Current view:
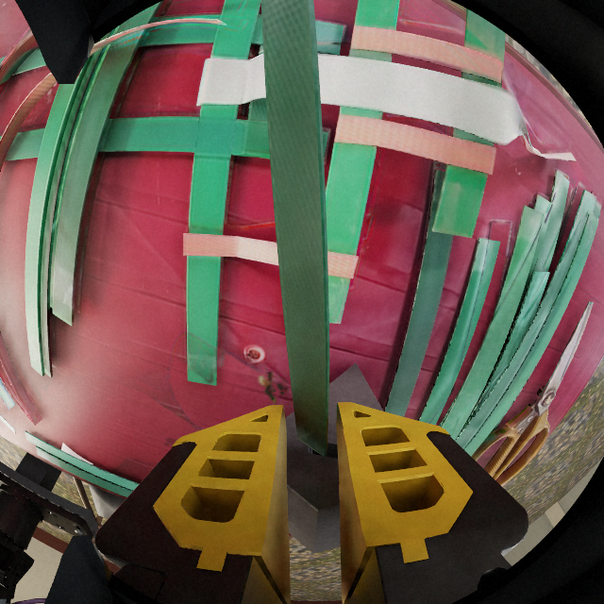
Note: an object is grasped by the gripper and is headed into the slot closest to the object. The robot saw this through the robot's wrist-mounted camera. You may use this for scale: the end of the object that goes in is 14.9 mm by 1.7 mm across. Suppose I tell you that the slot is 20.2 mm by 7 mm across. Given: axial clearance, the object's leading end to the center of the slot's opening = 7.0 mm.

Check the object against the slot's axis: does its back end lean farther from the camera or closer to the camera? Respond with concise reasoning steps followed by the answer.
Leading end at [311, 447]
50 mm back along its center line: [301, 329]
If it were straight, that would be at [316, 321]
The difference has a component of 8.5 px closer to the camera
At about 1.86 px/mm, that's 8.5 / 1.86 = 4.6 mm
Its back end leans asin(4.6 / 50) = 5° that way, so its leading end points farther from the camera
=> closer
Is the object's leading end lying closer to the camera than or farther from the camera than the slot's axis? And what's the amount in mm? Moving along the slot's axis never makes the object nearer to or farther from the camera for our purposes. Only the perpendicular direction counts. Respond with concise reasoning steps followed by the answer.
Leading end at [311, 447], slot at [334, 450]
Gap along the axis ≈ 7.0 mm
Pushed straight in, it lands at [311, 458]
Its miss has a component of 9.5 px closer to the camera
Scale that way ≈ 2.04 px/mm
Offset = 9.5 / 2.04 = 4.7 mm
=> 4.7 mm closer
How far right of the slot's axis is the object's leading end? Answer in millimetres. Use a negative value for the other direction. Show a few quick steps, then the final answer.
Leading end at [311, 447], slot at [334, 450]
Gap along the axis ≈ 7.0 mm
Pushed straight in, it lands at [311, 458]
Its miss has a component of 22.6 px left
Scale that way ≈ 2.69 px/mm
Offset = 22.6 / 2.69 = 8.4 mm
=> -8.4
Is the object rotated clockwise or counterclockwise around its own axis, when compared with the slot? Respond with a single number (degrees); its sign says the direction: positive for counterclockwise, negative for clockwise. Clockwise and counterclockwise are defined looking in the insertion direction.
-31
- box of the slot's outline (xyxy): [308, 440, 361, 461]
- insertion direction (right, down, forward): [0.00, 0.92, 0.39]
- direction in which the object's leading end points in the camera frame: [0.07, 0.88, 0.47]
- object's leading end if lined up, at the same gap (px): [336, 439]
